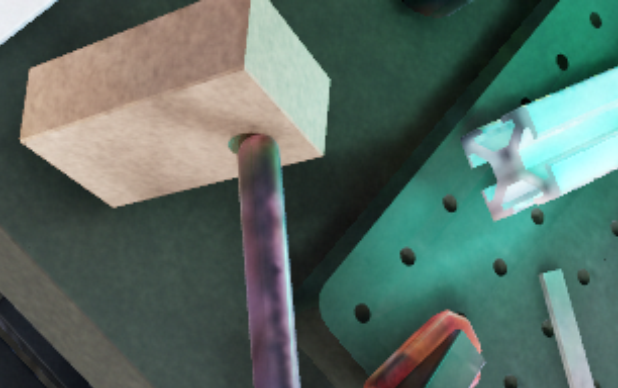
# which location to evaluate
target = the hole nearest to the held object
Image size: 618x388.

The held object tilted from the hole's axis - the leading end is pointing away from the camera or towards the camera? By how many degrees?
Away, 4°

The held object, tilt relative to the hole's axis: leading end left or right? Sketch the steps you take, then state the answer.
Leading end at (257, 143)
50 mm back along its center line: (274, 359)
If it were straight, that would be at (235, 364)
The difference has a component of 37.6 px right
At about 4.87 px/mm, that's 37.6 / 4.87 = 7.7 mm
Its rear end leans asin(7.7 / 50) = 9° that way, so its leading end points left
=> Left

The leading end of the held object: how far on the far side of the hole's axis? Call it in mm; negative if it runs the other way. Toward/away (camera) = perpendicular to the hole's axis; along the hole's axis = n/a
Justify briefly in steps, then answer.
Leading end at (257, 143), hole at (251, 145)
Gap along the axis ≈ 2.3 mm
Pushed straight in, it lands at (258, 133)
Its miss has a component of 11.7 px towards the camera
Scale that way ≈ 2.46 px/mm
Offset = 11.7 / 2.46 = 4.8 mm
=> -4.8

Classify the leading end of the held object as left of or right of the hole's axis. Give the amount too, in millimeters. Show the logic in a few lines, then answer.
Leading end at (257, 143), hole at (251, 145)
Gap along the axis ≈ 2.3 mm
Pushed straight in, it lands at (258, 133)
Its miss has a component of 6.2 px right
Scale that way ≈ 4.56 px/mm
Offset = 6.2 / 4.56 = 1.4 mm
=> Right, 1.4 mm
